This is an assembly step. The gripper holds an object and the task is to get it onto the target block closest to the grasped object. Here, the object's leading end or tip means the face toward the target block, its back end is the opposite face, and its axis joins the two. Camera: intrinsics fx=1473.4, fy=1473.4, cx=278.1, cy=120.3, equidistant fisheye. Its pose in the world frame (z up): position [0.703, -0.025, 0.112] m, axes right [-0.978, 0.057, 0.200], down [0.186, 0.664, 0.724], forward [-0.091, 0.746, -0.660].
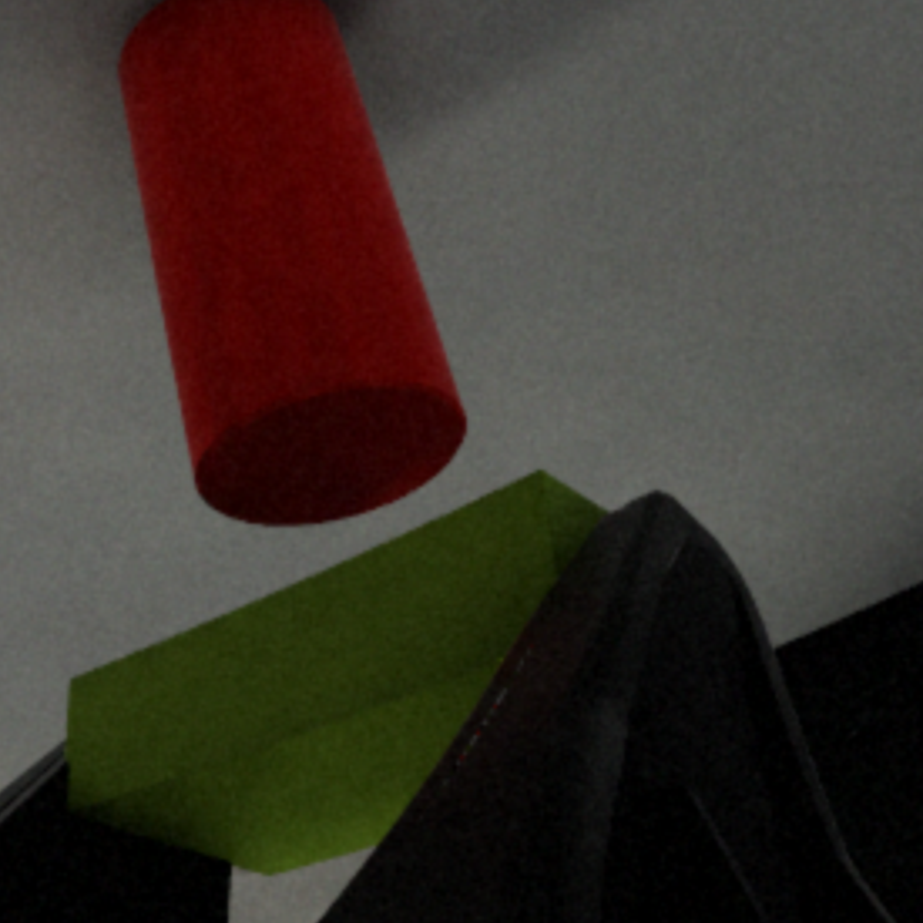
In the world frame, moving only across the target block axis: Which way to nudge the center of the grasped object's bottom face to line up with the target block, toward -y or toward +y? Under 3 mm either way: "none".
none

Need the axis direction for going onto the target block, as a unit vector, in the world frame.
[0.00, 0.00, -1.00]

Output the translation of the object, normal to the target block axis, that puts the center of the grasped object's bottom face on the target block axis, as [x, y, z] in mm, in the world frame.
[0.3, -2.0, 0.0]

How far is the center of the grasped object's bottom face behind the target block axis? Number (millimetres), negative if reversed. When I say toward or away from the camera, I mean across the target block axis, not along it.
2

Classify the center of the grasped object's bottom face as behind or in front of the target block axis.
behind

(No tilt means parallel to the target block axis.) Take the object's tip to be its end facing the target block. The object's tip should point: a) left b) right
a

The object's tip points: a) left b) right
b

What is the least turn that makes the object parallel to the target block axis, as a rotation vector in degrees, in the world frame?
[-4, -10, 0]

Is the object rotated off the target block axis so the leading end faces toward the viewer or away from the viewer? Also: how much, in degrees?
away, 5°

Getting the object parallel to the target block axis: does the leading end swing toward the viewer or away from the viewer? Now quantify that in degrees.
toward, 5°

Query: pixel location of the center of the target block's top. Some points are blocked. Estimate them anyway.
[333, 461]

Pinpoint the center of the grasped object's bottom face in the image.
[380, 637]

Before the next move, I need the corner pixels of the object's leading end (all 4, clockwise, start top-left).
[67, 677], [540, 465], [716, 576], [266, 754]

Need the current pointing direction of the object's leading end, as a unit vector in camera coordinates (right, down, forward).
[-0.02, -0.70, 0.72]

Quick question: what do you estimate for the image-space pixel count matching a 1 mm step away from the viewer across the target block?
5.3

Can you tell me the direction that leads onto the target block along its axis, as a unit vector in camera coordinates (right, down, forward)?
[-0.20, -0.72, 0.66]

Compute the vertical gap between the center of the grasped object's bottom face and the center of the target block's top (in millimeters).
16 mm

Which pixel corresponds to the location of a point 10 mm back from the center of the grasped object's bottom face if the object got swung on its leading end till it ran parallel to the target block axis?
[409, 747]

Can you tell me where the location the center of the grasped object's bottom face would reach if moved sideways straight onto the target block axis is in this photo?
[376, 629]

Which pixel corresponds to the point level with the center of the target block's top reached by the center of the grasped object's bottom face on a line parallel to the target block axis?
[337, 471]
